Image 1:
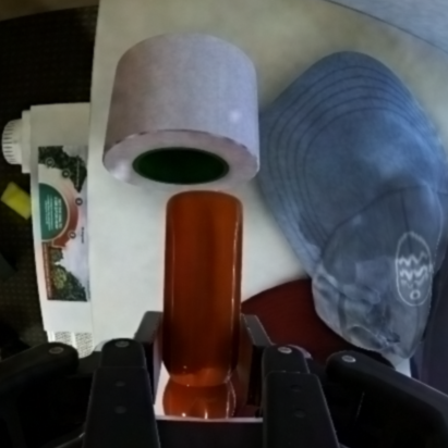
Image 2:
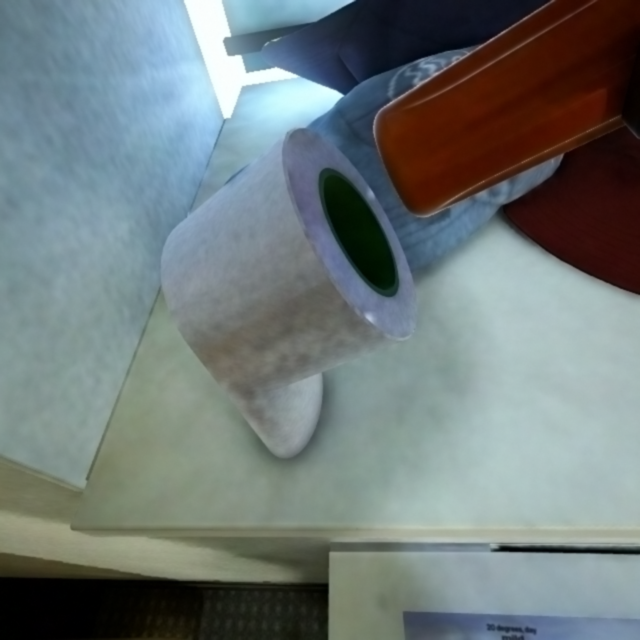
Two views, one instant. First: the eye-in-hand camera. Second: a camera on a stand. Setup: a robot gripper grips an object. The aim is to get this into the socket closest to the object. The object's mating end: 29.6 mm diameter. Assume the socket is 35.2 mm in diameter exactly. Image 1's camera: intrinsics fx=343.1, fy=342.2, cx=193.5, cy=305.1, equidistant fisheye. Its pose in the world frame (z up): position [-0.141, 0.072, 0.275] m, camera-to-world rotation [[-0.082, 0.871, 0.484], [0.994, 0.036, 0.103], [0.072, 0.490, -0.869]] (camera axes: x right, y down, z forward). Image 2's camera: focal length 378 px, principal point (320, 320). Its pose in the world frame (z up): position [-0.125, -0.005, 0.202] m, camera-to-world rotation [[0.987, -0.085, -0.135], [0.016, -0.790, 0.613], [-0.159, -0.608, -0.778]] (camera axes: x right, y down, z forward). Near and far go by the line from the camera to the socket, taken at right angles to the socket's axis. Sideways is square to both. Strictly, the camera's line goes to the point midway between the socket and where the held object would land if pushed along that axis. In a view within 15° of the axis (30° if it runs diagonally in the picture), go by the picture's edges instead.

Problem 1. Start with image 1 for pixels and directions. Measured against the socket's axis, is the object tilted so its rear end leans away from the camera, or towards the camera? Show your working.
If it were straight, the object would be seen about 71° from end-on
It's seen about 77° from end-on
Its rear end leans 77 - 71 = 6° away from the camera, so its leading end points towards the camera
Answer: Away
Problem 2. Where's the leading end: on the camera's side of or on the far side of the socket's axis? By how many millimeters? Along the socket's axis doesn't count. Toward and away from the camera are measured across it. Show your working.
Image 1: leading end at (205, 196), socket at (180, 168)
Image 2: leading end at (392, 171), socket at (362, 232)
Let g be the gap along the axis, d the offset away from image 1's camera, and s the offset to the right in image 1
s ≈ 10.0 mm
In image 1 it looks 10.5 mm out along the axis: 0.92 g + 0.4 d - 0.02 s = 10.5
In image 2 it looks -9.8 mm across the axis (down is positive): 0.76 d - 0.65 s = -9.8
Solving: g = 13.5 mm, d = -4.3 mm
Answer: 4.3 mm to the camera's side
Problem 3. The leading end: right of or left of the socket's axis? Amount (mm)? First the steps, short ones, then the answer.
Leading end at (205, 196), socket at (180, 168)
Gap along the axis ≈ 13.5 mm
Pushed straight in, it lands at (206, 164)
Its miss has a component of 25.1 px right
Scale that way ≈ 2.51 px/mm
Offset = 25.1 / 2.51 = 10.0 mm
Answer: 10.0 mm right
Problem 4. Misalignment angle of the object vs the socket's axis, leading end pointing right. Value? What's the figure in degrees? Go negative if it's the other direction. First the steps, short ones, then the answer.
Leading end at (205, 196)
50 mm back along its center line: (201, 326)
If it were straight, that would be at (200, 327)
The difference has a component of 1.3 px right
At about 2.65 px/mm, that's 1.3 / 2.65 = 0.5 mm
Its rear end leans asin(0.5 / 50) = 1° that way, so its leading end points left
Answer: -1
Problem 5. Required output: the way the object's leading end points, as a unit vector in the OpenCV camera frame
[0.03, -0.99, -0.10]
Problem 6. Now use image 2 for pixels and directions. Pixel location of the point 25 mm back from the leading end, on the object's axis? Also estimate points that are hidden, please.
(489, 118)
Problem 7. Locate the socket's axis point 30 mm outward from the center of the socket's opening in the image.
(469, 170)
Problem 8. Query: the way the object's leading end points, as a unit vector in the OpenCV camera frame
[-0.84, 0.34, 0.42]
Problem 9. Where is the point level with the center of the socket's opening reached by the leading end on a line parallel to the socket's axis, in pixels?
(350, 198)
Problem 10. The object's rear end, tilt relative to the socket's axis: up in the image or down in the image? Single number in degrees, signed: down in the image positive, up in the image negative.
+4
